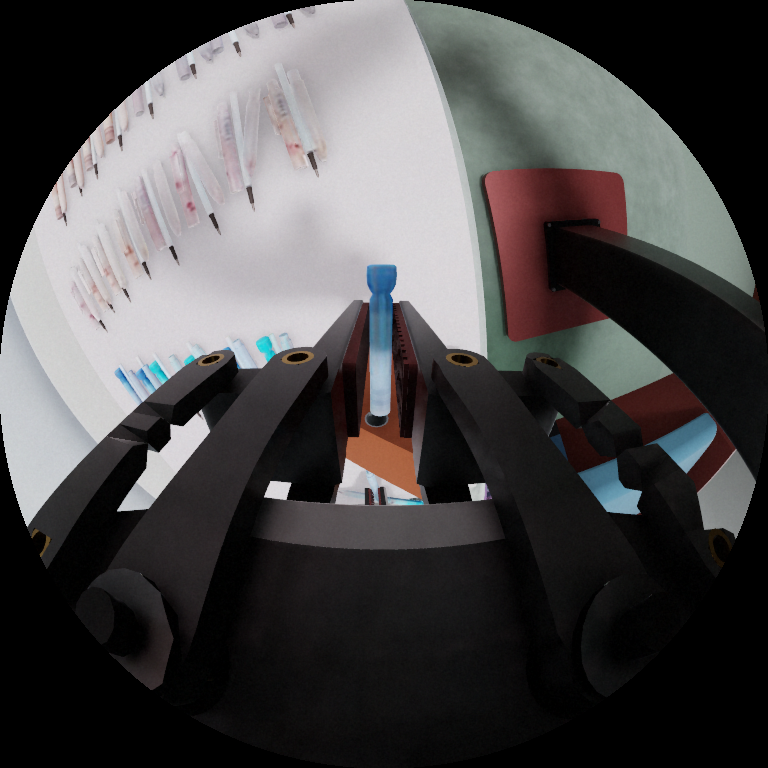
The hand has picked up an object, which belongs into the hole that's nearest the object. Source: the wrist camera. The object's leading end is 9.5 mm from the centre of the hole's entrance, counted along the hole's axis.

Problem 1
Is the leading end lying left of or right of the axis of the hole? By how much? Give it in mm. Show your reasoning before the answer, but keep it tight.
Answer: Leading end at (380, 410), hole at (376, 418)
Gap along the axis ≈ 9.5 mm
Pushed straight in, it lands at (380, 423)
Its miss has a component of 3.5 px right
Scale that way ≈ 1.76 px/mm
Offset = 3.5 / 1.76 = 2.0 mm
=> Right, 2.0 mm
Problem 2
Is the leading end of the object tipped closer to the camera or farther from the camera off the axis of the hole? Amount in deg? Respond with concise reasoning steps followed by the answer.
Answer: Leading end at (380, 410)
50 mm back along its center line: (380, 318)
If it were straight, that would be at (381, 325)
The difference has a component of 9.4 px farther from the camera
At about 0.92 px/mm, that's 9.4 / 0.92 = 10.2 mm
Its tail end leans asin(10.2 / 50) = 12° that way, so its leading end points closer to the camera
=> Closer, 12 deg
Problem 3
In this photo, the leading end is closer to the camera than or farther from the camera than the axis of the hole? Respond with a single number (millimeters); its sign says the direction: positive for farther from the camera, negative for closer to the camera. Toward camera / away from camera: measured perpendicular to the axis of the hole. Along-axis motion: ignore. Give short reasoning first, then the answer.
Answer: Leading end at (380, 410), hole at (376, 418)
Gap along the axis ≈ 9.5 mm
Pushed straight in, it lands at (380, 423)
Its miss has a component of 4.6 px closer to the camera
Scale that way ≈ 1.26 px/mm
Offset = 4.6 / 1.26 = 3.7 mm
=> -3.7
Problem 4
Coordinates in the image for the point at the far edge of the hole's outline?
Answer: (376, 411)
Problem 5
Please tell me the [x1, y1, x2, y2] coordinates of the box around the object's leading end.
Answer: [370, 405, 390, 416]
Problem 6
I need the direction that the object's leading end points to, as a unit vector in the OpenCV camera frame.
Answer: [-0.01, 0.90, 0.44]
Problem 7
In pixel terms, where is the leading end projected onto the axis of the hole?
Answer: (376, 406)
